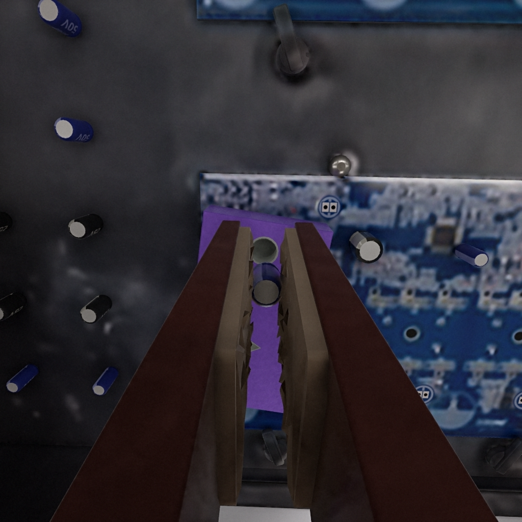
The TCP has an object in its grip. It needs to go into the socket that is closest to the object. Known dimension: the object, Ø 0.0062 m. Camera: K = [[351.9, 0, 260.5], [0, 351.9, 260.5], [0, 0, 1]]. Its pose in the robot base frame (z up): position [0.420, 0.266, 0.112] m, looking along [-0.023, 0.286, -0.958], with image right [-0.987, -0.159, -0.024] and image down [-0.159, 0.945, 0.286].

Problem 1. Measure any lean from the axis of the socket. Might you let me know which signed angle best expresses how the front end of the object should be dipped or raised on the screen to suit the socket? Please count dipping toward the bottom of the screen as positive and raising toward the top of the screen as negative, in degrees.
-2.9°
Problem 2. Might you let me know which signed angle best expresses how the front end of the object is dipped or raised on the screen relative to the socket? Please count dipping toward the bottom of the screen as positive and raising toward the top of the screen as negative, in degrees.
+2.9°
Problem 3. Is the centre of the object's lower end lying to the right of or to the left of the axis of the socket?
Right
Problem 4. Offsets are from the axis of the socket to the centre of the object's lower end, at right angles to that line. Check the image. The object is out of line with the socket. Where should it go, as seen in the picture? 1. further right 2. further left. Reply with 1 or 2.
2
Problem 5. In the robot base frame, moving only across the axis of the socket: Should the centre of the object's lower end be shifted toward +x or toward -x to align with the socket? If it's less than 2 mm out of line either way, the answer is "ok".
ok
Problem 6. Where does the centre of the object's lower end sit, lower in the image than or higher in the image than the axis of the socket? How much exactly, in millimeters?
1.7 mm higher
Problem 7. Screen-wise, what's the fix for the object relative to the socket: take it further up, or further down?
Take it further down on the screen.
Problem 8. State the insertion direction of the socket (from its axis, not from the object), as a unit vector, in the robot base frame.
[0.00, 0.00, -1.00]
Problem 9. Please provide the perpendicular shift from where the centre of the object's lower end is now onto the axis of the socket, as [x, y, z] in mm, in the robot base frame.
[0.6, 1.8, 0.0]
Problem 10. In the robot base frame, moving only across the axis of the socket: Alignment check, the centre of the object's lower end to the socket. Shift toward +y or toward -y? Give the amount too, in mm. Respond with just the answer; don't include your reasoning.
1.8 mm +y
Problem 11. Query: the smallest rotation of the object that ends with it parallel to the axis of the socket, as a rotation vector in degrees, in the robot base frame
[-3, 1, 0]
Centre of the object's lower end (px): (265, 275)
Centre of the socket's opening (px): (263, 251)
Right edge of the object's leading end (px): (280, 275)
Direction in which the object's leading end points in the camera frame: [0.00, -0.24, 0.97]
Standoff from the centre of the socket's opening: 26.4 mm
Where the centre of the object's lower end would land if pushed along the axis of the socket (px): (266, 245)
